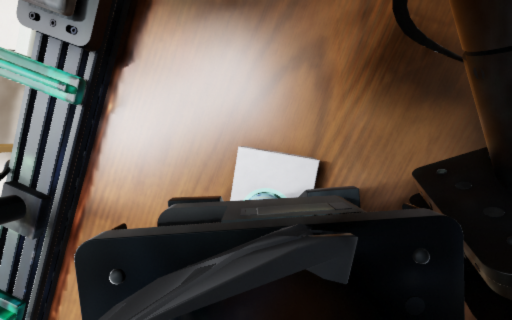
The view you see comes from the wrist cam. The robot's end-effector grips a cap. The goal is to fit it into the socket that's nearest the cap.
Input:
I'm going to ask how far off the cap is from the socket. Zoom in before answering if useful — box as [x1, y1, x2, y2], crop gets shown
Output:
[220, 160, 320, 260]
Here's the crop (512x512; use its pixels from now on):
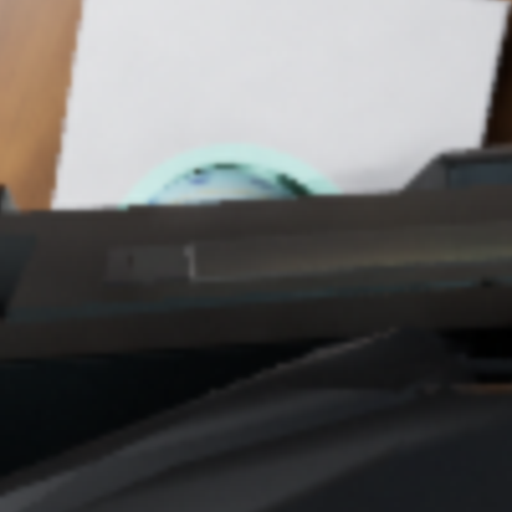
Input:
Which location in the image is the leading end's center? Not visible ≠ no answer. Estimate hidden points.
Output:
(224, 276)
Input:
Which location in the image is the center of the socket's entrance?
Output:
(236, 278)
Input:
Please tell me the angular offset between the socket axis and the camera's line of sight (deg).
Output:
21
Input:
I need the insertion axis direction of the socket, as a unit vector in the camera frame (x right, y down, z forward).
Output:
[0.12, -0.10, 0.99]
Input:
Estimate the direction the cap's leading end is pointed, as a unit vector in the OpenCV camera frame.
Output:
[0.01, -0.10, 1.00]
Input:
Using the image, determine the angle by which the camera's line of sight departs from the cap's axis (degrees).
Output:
21
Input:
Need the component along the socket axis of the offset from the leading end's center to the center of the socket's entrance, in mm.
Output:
4.1
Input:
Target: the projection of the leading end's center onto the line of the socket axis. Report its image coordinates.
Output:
(234, 287)
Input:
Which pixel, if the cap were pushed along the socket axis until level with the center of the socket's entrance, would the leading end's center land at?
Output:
(226, 266)
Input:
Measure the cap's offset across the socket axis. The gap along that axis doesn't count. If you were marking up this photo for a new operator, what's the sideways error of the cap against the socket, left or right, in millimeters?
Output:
Left, 2.0 mm
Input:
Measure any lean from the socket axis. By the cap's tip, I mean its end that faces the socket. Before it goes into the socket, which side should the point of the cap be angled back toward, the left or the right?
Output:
It should be angled back toward the right.
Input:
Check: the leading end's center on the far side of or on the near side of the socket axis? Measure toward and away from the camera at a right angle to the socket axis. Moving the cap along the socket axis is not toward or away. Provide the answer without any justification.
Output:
Near side
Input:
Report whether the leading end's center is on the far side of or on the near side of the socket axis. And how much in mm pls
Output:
1.4 mm to the near side
